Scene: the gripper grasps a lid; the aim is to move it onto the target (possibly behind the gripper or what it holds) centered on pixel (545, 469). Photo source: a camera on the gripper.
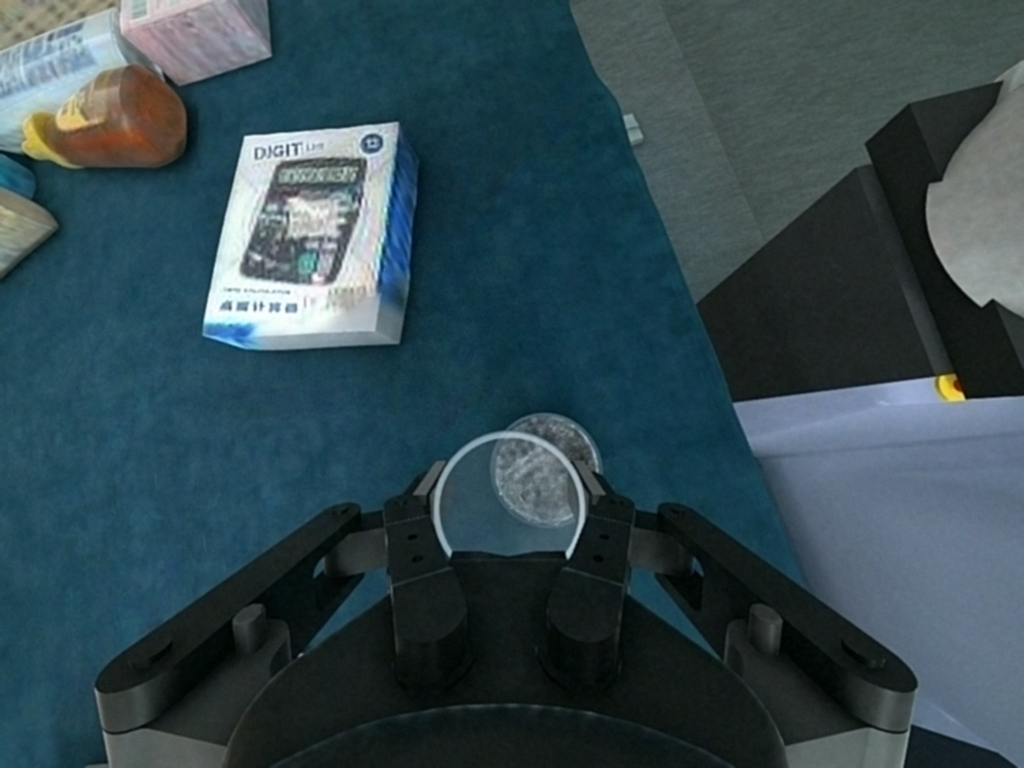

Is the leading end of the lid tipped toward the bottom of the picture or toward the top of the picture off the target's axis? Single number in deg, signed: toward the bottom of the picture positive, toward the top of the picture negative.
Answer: -4

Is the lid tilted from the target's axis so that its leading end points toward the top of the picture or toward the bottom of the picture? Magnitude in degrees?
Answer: 4° up

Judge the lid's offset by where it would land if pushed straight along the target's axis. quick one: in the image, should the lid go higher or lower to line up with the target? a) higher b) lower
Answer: a
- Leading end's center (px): (509,502)
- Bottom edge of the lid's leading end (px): (509,577)
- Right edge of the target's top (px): (603,470)
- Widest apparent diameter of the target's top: 117 px
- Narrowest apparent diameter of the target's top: 111 px
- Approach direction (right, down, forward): [0.13, 0.14, 0.98]
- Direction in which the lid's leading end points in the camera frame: [0.00, 0.06, 1.00]

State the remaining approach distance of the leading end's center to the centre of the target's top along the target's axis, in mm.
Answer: Can't tell exactly from nearly end-on: probably 24 to 42 mm. A look from the side would settle it.
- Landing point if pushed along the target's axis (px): (518,487)
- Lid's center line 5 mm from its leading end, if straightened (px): (507,505)
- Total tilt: 9°
